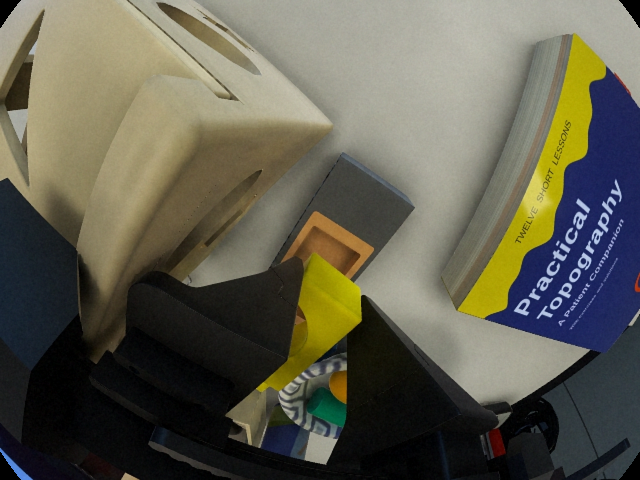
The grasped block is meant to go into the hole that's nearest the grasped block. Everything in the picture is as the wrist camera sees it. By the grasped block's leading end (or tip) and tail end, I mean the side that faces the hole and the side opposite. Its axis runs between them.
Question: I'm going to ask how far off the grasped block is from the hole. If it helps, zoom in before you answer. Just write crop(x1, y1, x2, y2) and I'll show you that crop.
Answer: crop(190, 140, 420, 370)
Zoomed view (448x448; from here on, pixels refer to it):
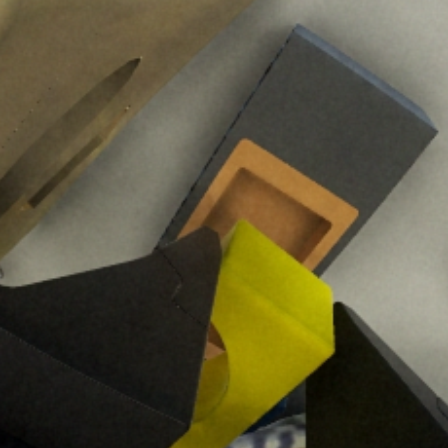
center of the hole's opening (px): [233, 269]
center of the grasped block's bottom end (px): [214, 331]
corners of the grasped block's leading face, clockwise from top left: [241, 215], [333, 288], [194, 421], [112, 364]
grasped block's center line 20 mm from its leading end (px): [201, 374]
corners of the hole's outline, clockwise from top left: [240, 165], [334, 224], [227, 352], [147, 306]
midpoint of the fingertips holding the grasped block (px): [275, 281]
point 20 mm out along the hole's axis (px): [221, 307]
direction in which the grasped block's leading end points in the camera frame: [0.09, -0.28, 0.96]
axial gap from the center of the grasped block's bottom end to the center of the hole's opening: 30.9 mm
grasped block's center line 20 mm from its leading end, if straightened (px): [198, 383]
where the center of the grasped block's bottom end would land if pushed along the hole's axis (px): [233, 269]

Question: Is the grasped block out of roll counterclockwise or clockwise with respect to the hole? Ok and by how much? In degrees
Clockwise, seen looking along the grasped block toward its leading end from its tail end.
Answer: clockwise, 6°

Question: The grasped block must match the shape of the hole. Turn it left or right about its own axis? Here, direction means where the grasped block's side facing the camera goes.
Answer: left

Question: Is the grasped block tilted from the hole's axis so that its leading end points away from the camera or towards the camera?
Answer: away

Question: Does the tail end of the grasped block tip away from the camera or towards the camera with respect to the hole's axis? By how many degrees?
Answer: towards, 9°
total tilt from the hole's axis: 9°
